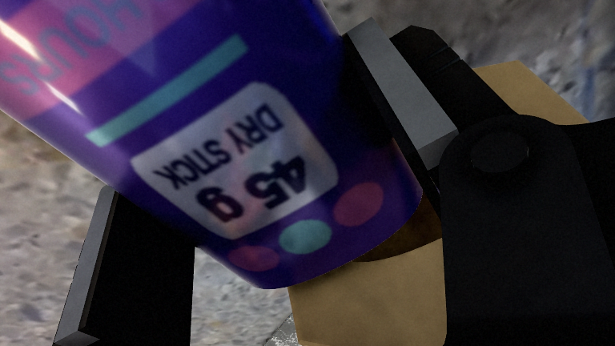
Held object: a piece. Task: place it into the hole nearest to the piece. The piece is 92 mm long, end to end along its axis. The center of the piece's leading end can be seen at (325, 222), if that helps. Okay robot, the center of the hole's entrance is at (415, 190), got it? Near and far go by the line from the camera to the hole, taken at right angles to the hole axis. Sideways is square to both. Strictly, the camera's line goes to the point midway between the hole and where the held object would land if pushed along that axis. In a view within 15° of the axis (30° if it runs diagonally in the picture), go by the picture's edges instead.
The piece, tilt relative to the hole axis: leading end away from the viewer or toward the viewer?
Toward

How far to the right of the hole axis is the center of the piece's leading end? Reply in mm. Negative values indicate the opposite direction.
-23.0

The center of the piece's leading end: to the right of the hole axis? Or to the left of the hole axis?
Left
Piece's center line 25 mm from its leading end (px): (271, 164)
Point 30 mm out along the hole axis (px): (370, 111)
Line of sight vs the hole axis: 35.8°
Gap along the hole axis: 3.6 mm
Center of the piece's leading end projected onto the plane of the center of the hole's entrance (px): (331, 228)
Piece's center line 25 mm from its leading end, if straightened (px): (272, 168)
